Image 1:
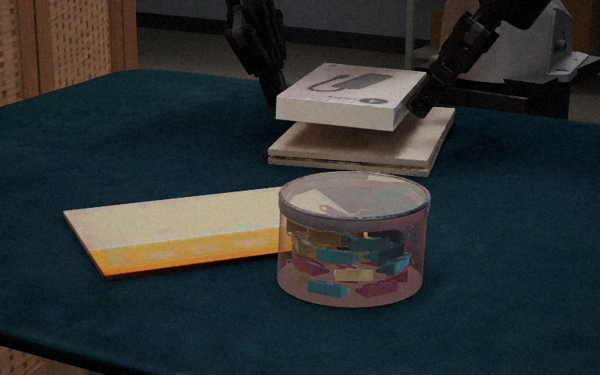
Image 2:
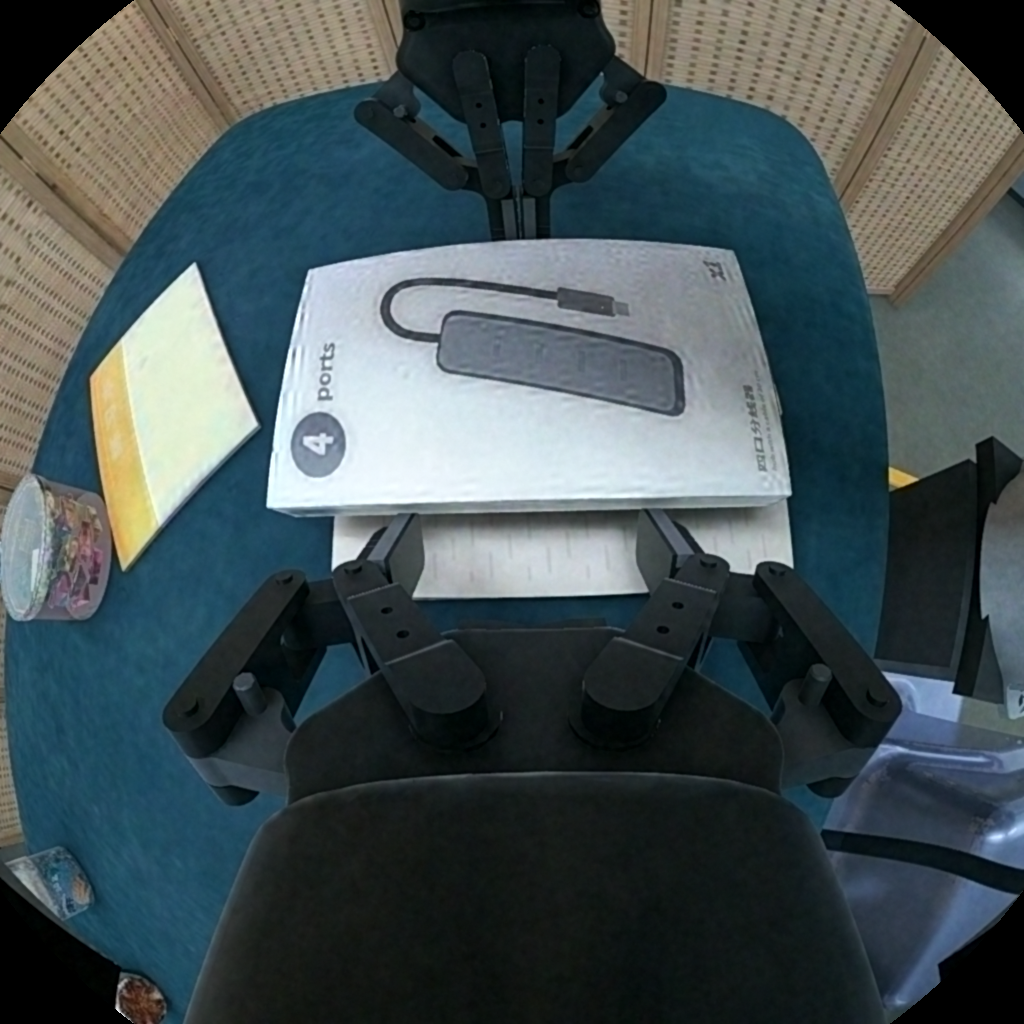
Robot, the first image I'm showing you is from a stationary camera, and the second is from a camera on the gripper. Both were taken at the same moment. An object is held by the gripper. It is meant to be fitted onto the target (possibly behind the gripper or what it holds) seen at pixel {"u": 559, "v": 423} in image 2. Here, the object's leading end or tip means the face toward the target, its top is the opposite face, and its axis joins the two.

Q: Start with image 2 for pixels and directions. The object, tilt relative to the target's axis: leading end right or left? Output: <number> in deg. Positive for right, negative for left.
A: -2
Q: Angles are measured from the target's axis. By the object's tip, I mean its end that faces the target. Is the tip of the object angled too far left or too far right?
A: Too far left
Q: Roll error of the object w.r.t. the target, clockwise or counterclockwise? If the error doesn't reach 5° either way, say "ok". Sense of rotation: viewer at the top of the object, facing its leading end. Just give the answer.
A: ok
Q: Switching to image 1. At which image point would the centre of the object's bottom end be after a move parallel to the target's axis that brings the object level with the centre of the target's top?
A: [354, 128]
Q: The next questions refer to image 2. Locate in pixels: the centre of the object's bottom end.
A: [530, 375]
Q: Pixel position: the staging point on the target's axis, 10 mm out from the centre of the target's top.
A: [559, 414]
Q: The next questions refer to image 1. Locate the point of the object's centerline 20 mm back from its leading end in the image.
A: [356, 84]
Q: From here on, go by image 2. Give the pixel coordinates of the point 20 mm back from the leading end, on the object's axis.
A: [528, 349]
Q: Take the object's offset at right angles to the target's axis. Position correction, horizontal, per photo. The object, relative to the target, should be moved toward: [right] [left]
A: Right
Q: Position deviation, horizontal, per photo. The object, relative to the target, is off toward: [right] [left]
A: Left
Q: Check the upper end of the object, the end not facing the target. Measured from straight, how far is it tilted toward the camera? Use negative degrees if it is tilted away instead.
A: 2°
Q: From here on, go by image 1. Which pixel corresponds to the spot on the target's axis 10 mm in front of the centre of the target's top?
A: [368, 117]
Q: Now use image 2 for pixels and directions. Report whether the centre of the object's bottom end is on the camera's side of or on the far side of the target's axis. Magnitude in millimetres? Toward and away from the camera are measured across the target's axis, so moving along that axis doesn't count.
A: far side, 11.4 mm
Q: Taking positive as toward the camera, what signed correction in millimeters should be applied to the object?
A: +11.4 mm
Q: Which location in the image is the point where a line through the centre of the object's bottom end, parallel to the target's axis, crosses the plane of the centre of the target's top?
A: [533, 401]
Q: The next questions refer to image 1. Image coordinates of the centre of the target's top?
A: [368, 126]
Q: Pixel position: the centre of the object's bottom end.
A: [355, 104]
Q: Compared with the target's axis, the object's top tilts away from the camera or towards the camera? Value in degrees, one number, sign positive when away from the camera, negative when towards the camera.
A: +1
